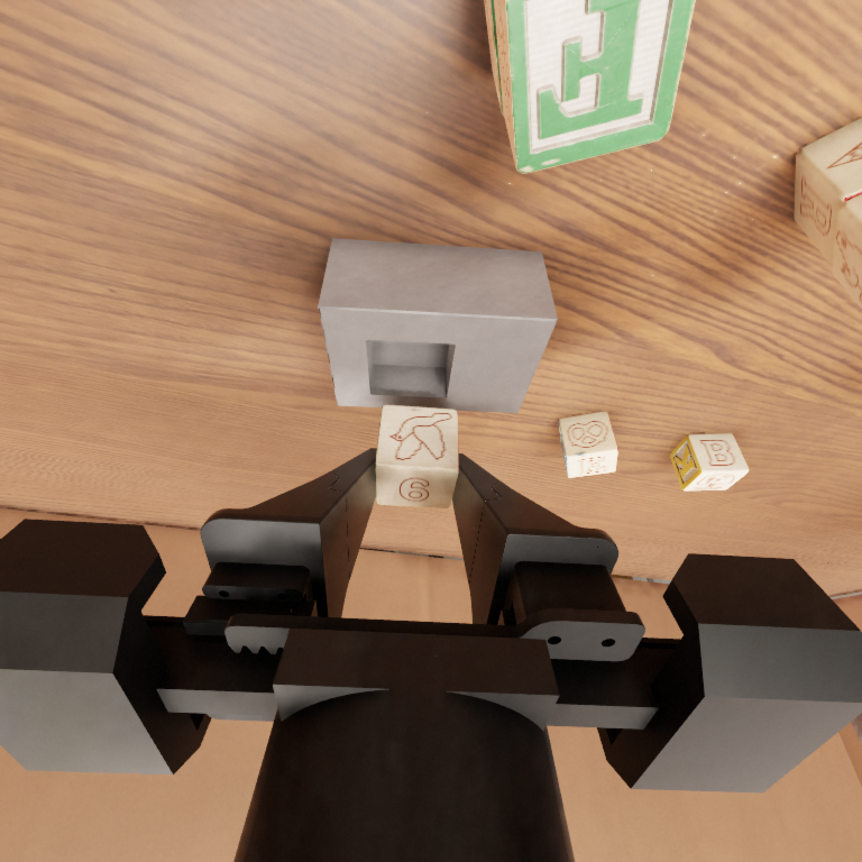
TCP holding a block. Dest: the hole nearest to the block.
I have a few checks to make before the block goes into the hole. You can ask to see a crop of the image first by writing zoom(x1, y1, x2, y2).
zoom(300, 250, 550, 500)
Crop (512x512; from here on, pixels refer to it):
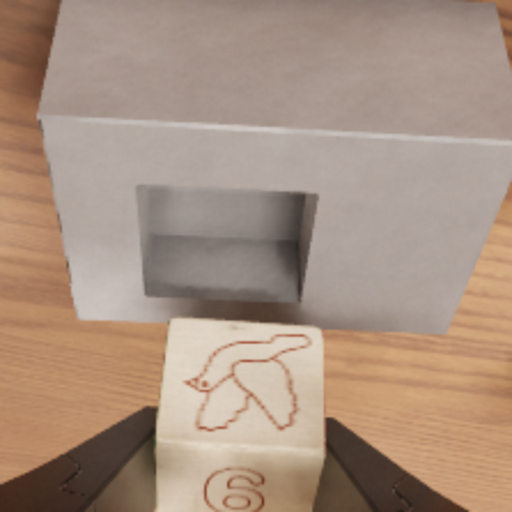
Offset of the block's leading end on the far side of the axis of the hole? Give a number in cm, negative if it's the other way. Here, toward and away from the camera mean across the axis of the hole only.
1.8
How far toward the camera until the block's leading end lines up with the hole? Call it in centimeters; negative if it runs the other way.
1.8
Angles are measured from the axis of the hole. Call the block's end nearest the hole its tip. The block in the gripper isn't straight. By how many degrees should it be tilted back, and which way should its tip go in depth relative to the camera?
5°, tip toward the camera
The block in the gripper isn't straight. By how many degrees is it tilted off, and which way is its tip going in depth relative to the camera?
5°, tip away from the camera
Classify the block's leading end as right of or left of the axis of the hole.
Right
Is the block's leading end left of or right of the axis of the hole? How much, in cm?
Right, 0.4 cm
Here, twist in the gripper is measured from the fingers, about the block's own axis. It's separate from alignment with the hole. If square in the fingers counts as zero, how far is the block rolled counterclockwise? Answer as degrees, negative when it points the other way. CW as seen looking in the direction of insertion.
-1
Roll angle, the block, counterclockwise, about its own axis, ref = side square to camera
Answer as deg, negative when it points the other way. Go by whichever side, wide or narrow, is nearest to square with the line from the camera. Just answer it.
-1
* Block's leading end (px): (242, 365)
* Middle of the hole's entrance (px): (225, 248)
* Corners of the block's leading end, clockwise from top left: (168, 313), (323, 324), (305, 411), (170, 402)
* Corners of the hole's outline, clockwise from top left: (135, 183), (319, 193), (300, 303), (144, 296)
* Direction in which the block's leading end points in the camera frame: [0.02, -0.79, 0.61]
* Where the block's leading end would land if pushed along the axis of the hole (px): (243, 302)
